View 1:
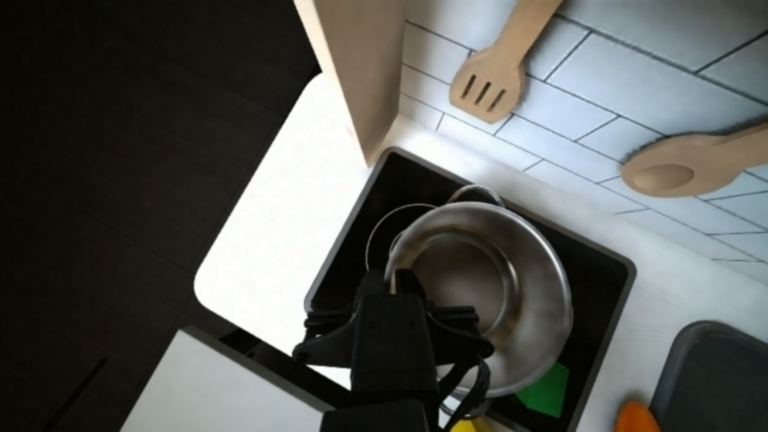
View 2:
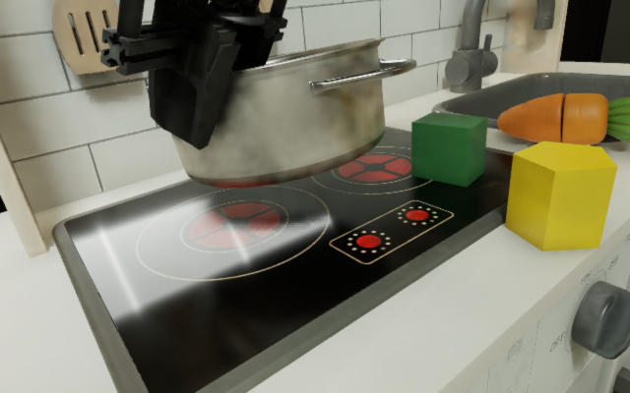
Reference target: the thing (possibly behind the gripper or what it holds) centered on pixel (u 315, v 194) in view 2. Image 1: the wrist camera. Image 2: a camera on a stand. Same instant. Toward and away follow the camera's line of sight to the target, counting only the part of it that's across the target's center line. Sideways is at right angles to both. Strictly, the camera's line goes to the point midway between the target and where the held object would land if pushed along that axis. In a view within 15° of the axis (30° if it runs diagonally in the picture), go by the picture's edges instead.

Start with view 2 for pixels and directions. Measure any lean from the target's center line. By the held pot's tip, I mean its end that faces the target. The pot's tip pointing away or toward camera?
toward

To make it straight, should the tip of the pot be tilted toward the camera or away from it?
The tip should be tilted 4° away from the camera.

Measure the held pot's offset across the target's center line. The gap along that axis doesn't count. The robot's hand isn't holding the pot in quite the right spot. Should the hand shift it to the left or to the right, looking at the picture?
It should shift it to the right.

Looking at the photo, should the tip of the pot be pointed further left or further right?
It should be pointed further left.

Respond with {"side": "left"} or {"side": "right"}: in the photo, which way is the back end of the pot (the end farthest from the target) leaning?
{"side": "left"}

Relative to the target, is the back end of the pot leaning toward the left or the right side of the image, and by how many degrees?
Toward the left side, 5 degrees

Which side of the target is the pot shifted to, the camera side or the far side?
The camera side, 17.1 mm.

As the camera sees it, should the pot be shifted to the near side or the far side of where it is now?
the far side

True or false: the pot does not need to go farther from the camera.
False
